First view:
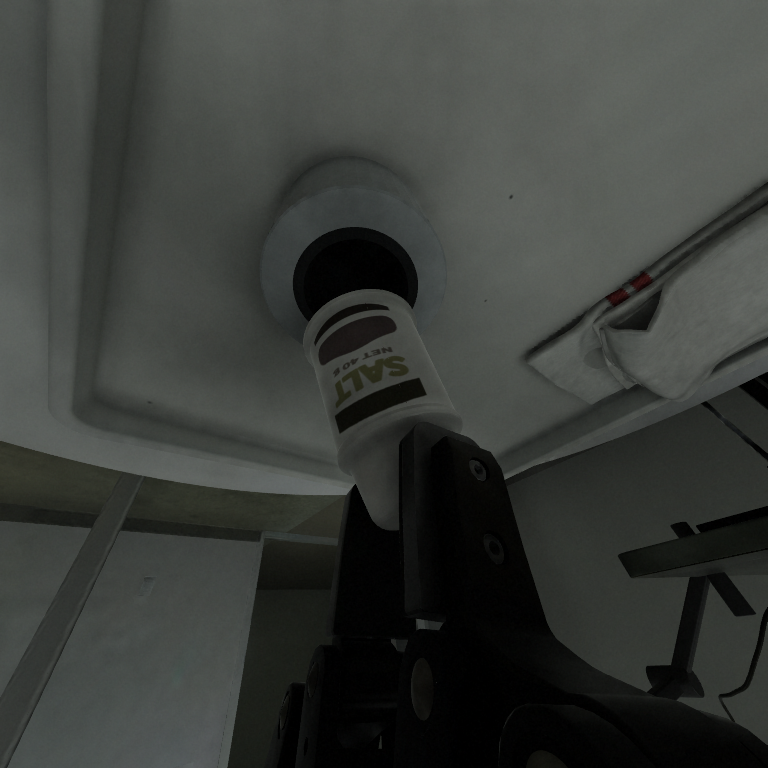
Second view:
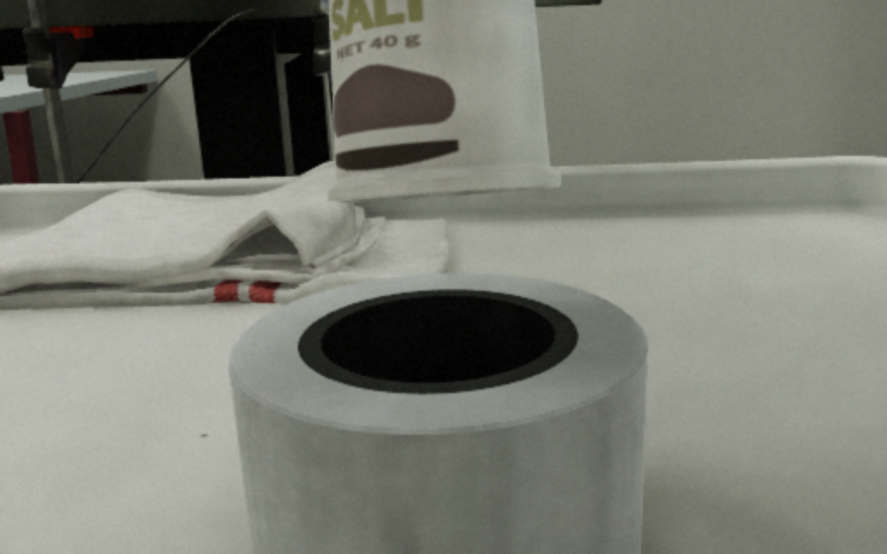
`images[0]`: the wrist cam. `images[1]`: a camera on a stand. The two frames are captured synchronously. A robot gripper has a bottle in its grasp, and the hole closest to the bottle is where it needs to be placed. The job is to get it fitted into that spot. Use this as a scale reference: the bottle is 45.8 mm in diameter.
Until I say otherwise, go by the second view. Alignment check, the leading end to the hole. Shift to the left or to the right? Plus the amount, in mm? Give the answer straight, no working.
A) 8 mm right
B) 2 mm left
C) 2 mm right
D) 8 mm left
B
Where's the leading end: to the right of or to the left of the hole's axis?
right
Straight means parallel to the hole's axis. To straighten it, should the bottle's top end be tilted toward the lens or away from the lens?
Toward the lens, 13 degrees.
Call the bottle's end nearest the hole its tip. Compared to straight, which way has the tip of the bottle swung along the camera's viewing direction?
Toward the camera
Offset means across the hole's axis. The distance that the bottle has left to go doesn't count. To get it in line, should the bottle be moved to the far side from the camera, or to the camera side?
To the camera side, 2 mm.
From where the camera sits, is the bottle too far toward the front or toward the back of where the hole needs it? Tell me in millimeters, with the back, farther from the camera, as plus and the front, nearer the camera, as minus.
+2 mm
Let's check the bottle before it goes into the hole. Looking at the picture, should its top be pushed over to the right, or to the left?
Right
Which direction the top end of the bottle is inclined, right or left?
It is inclined to the left.
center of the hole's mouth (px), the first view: [357, 293]
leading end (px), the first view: [361, 337]
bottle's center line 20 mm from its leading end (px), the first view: [375, 375]
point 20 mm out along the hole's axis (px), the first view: [358, 318]
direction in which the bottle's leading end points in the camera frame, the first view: [-0.30, -0.77, 0.56]
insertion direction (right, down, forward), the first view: [-0.10, -0.74, 0.67]
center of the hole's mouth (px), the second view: [437, 333]
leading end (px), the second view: [444, 195]
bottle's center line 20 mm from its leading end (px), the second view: [437, 92]
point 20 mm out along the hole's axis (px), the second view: [433, 239]
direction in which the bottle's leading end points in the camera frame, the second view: [0.07, 0.99, 0.08]
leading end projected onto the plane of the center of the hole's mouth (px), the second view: [449, 328]
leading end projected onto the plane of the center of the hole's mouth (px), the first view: [358, 299]
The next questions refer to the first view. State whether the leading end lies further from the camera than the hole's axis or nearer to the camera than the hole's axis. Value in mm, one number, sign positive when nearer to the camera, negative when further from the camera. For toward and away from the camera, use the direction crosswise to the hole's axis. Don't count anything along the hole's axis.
-3
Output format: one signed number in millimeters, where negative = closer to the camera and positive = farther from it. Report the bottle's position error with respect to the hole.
3
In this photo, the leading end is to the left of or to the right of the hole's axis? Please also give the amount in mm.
1 mm right
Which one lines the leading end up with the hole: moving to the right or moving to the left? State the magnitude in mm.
1 mm left
